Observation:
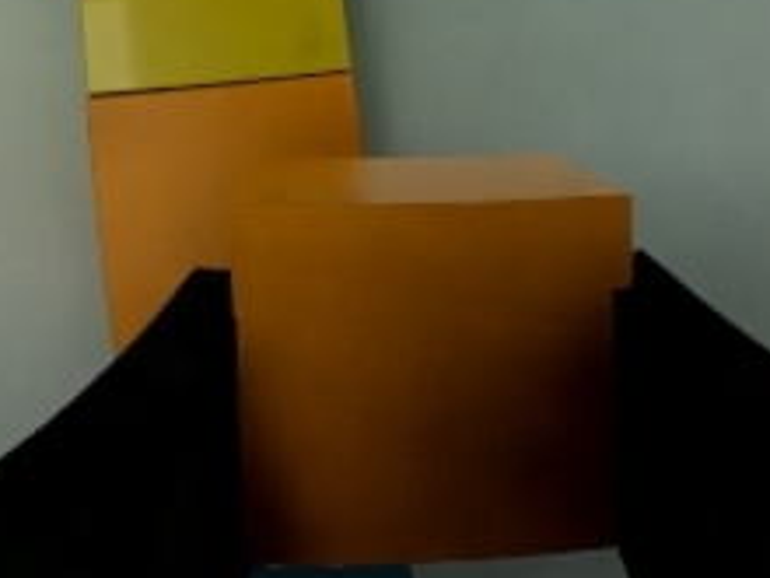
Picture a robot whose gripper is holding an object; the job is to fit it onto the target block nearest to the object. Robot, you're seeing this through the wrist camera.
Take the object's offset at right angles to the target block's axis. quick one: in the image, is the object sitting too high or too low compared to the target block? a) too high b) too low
b

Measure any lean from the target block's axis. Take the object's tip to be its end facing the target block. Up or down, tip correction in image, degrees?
Down 11.1°

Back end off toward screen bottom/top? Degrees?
Toward screen bottom, 11.1°

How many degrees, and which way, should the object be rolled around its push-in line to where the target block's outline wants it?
6.7° counterclockwise.

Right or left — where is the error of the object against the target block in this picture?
Right

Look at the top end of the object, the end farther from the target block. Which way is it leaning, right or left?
Left

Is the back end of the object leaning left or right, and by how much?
Left, 5.9°

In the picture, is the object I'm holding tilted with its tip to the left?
No
